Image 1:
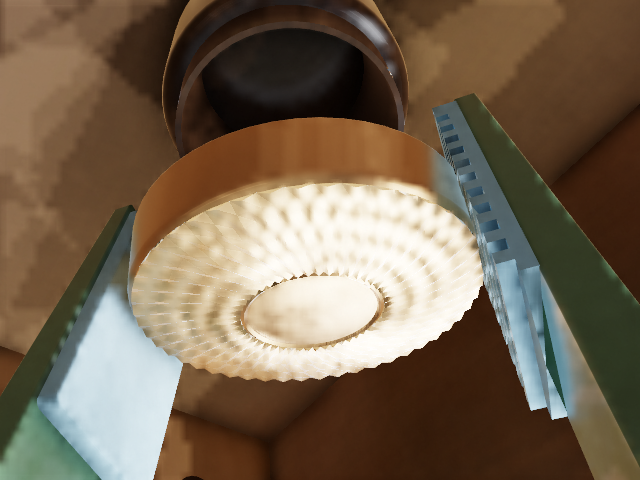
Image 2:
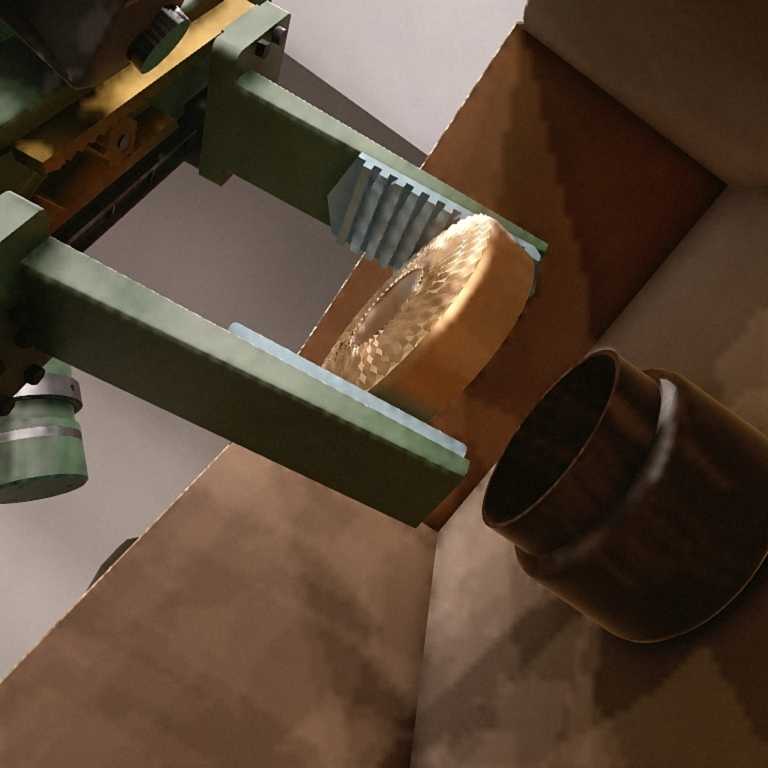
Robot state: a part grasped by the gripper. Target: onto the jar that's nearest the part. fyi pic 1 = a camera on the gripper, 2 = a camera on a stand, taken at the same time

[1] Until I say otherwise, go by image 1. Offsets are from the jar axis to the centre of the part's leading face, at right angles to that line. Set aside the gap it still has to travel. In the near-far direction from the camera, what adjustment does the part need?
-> Move it nearer the camera.

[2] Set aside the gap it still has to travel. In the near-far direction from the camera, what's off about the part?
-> It's too far from the camera.

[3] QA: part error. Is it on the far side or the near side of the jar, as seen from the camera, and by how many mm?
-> Far side, 3.4 mm

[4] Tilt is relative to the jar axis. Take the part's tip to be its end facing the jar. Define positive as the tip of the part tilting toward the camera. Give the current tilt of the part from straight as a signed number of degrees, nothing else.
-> 14.9

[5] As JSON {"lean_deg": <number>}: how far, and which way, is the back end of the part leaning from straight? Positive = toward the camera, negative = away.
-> {"lean_deg": -14.9}
